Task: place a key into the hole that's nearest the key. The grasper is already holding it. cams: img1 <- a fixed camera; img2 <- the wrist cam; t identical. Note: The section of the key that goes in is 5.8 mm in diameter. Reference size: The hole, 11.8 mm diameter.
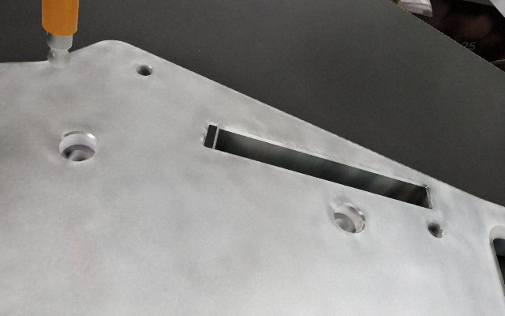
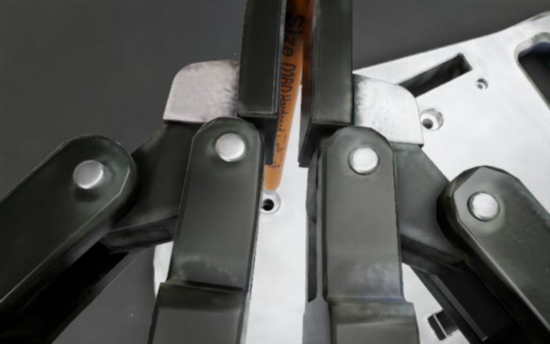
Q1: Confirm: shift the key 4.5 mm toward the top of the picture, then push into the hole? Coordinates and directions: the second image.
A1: No. Tilt the key's tail end 5 degrees toward the bottom of the picture, pivoting on its lower end. Then make that move, and slide it straight in.
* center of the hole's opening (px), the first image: (78, 146)
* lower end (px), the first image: (58, 63)
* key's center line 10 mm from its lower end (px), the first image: (59, 31)
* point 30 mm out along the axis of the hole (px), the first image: (74, 80)
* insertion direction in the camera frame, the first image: [-0.28, 0.59, 0.75]
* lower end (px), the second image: (269, 190)
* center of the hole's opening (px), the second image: (268, 201)
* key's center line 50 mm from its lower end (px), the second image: (277, 139)
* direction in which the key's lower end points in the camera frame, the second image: [-0.06, 0.38, 0.92]
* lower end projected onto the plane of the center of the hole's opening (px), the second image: (267, 210)
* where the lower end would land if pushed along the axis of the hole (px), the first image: (66, 152)
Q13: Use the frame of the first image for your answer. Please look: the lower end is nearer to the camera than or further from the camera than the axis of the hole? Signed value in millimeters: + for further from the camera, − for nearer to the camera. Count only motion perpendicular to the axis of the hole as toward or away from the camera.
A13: -2.6
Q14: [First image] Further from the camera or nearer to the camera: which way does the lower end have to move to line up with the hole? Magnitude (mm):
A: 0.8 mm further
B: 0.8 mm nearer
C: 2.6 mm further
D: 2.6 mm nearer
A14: C
